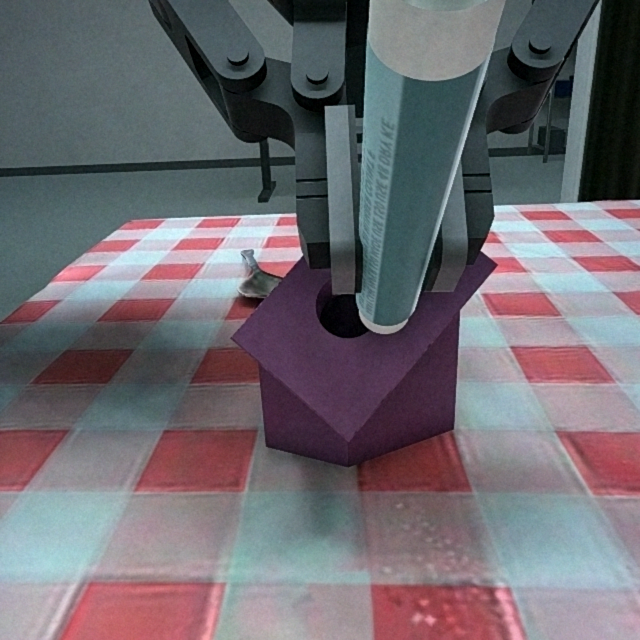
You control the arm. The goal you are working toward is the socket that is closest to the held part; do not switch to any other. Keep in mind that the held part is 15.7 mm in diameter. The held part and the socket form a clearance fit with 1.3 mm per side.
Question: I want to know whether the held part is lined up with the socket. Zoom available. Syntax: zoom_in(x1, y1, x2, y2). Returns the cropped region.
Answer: zoom_in(260, 180, 500, 420)
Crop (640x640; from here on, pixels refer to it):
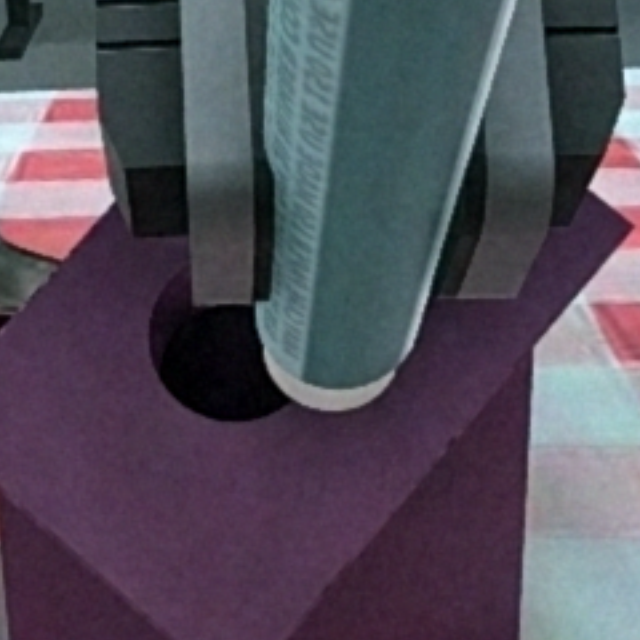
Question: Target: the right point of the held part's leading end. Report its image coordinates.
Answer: [398, 350]
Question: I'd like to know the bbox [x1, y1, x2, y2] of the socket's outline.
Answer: [148, 251, 321, 422]
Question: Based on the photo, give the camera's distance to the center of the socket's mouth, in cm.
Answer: 17.0 cm
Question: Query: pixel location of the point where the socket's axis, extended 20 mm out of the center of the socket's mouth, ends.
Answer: [236, 306]
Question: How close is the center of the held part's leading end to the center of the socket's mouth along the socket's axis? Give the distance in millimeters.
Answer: Hard to tell from nearly end-on: about 0 to 12 mm. A side view would settle it.
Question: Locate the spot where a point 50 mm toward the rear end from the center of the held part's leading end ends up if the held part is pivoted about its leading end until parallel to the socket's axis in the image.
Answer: [378, 258]
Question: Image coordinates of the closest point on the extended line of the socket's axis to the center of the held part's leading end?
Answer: [234, 329]
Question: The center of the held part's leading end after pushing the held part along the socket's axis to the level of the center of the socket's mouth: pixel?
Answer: [327, 356]
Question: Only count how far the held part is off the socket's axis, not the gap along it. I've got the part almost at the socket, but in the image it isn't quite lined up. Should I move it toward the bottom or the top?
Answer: top
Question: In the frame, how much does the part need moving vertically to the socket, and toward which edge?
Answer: 2.2 mm, toward the top edge
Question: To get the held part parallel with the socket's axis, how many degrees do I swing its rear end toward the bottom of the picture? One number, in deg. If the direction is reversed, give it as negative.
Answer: 13
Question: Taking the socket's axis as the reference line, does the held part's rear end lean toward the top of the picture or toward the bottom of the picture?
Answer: up
